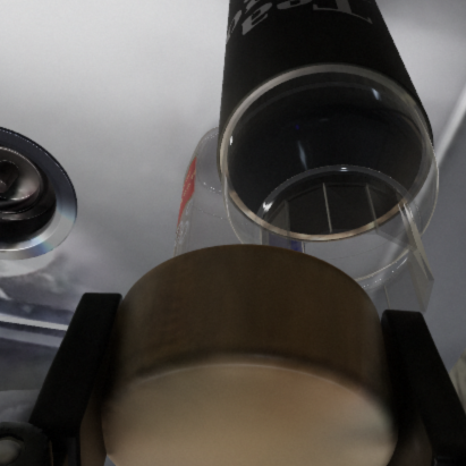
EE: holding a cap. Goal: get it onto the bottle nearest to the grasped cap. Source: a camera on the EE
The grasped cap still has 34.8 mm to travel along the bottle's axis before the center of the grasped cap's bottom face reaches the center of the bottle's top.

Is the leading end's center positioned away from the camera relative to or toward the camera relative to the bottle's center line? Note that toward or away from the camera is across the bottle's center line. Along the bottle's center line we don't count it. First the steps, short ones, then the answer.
Leading end at x=247, y=335, bottle at x=345, y=294
Gap along the axis ≈ 34.8 mm
Pushed straight on, it lands at x=248, y=222
Its miss has a component of 78.8 px toward the camera
Scale that way ≈ 3.05 px/mm
Offset = 78.8 / 3.05 = 25.8 mm
Answer: toward
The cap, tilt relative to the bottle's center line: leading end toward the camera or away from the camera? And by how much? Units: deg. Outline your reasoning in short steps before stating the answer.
Leading end at x=247, y=335
20 mm back along its center line: x=245, y=432
If it were straight, that would be at x=246, y=427
The difference has a component of 4.5 px away from the camera
At about 3.62 px/mm, that's 4.5 / 3.62 = 1.2 mm
Its back end leans asin(1.2 / 20) = 3° that way, so its leading end points toward the camera
Answer: toward, 3°
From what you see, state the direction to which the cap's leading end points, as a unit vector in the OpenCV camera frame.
[0.05, -0.63, 0.77]
